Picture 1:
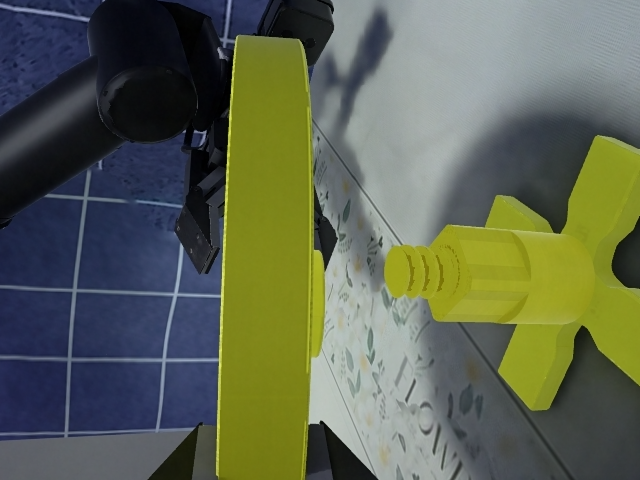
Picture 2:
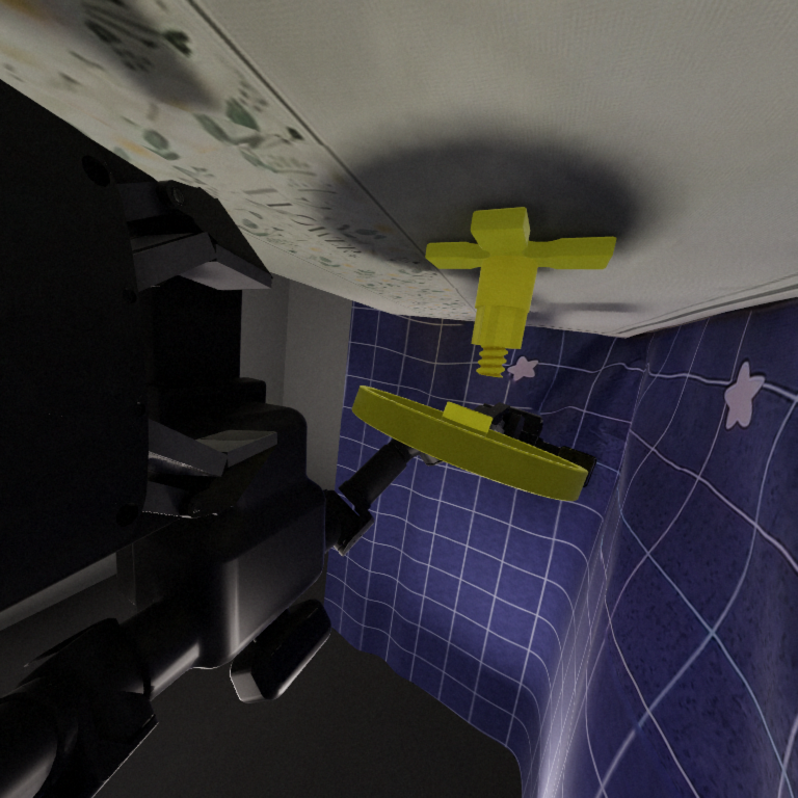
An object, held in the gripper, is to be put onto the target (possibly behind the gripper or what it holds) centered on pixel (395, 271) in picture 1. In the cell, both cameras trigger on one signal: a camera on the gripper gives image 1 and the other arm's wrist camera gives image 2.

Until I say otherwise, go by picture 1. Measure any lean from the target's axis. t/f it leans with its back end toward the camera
false

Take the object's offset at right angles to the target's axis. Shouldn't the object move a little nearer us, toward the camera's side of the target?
Yes

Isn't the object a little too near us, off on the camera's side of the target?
No

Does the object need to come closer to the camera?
Yes.

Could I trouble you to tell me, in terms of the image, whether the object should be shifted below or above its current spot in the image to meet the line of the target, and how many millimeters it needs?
Above, 14 mm

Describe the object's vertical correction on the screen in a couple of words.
Move it up
